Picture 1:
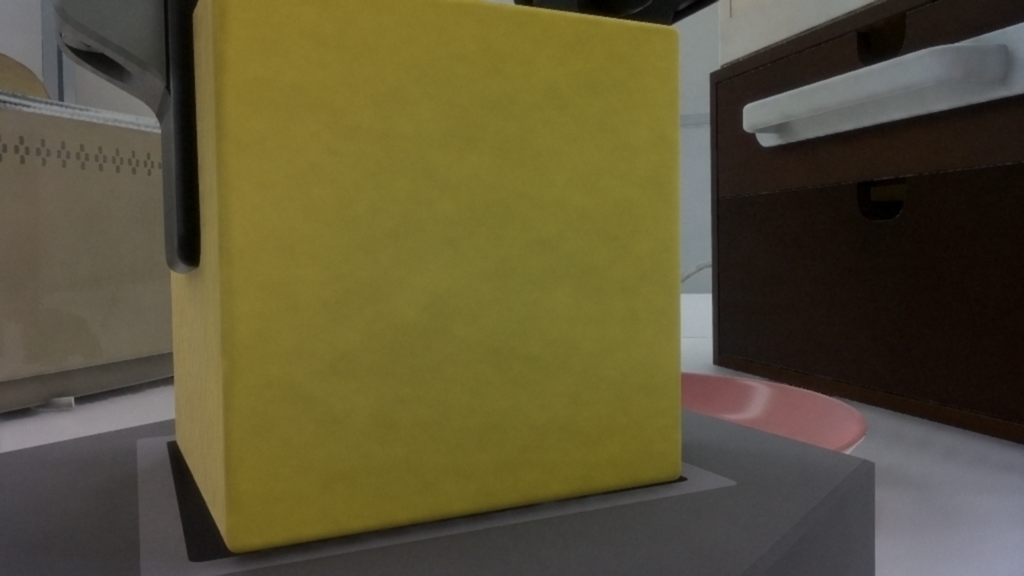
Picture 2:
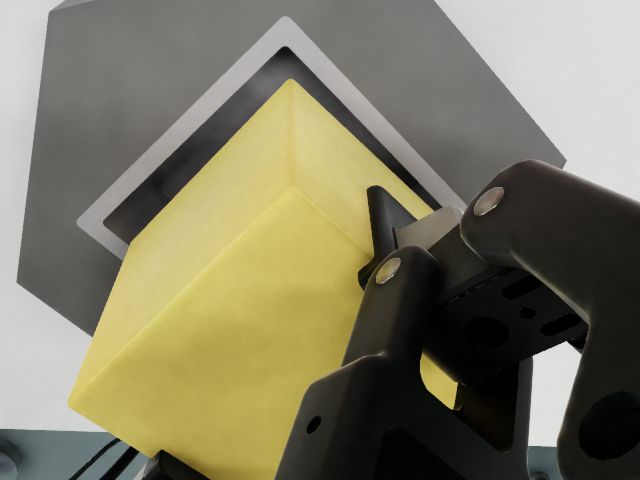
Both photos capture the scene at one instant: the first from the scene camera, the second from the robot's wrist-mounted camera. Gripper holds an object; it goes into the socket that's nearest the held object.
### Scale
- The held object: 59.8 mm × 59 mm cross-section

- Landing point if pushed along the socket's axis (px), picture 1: (404, 465)
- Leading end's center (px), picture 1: (404, 461)

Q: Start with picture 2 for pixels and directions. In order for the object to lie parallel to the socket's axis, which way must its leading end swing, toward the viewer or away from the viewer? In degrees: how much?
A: Toward, 1 deg

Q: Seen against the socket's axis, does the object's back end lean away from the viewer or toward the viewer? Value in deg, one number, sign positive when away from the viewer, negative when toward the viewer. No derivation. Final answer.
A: -1
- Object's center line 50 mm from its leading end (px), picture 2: (296, 358)

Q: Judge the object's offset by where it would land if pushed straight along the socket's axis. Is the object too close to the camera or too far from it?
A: Too far
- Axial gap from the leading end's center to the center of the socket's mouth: 0.6 mm

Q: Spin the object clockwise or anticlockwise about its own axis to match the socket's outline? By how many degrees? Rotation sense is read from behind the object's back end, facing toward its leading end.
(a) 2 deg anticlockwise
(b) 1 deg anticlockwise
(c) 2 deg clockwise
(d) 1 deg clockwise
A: c
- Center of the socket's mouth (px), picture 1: (397, 458)
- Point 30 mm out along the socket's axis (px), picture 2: (280, 288)
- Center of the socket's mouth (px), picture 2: (282, 224)
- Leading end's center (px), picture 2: (294, 237)
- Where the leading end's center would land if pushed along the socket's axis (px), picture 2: (294, 236)
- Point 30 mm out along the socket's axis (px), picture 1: (391, 267)

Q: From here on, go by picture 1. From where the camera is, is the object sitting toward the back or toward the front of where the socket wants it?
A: front

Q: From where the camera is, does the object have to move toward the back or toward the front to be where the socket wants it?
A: back

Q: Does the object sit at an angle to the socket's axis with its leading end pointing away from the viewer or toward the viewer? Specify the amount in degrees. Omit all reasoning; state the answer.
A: 0 deg
